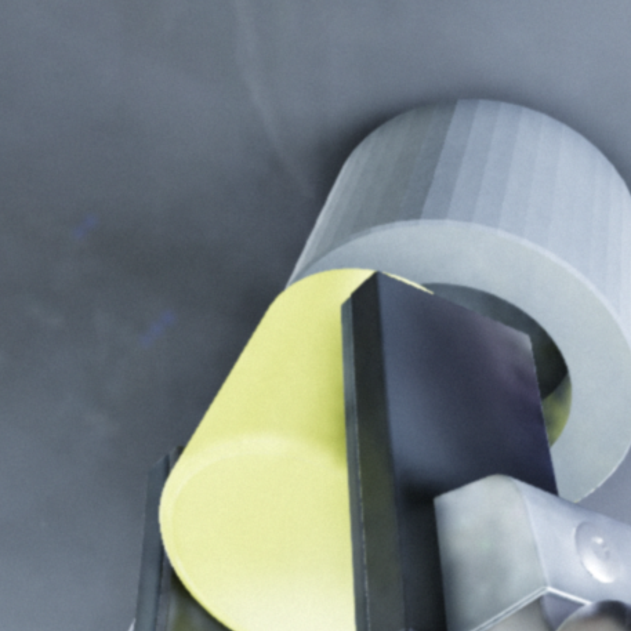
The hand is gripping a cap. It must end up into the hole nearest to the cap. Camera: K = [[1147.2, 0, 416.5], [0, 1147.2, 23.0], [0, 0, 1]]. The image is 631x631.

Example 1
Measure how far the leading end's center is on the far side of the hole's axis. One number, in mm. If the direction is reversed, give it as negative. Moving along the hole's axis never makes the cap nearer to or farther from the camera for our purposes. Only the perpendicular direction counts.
-5
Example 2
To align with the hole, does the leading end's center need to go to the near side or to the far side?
far side
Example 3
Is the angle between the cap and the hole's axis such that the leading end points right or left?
right
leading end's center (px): (373, 372)
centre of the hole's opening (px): (449, 384)
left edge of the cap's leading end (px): (259, 332)
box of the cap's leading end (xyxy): [258, 267, 494, 470]
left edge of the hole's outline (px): (333, 351)
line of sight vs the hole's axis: 41°
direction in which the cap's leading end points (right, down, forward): [0.25, -0.37, 0.89]
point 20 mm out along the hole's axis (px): (423, 502)
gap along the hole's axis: 8 mm
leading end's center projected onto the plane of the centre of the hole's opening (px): (386, 334)
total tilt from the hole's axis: 4°
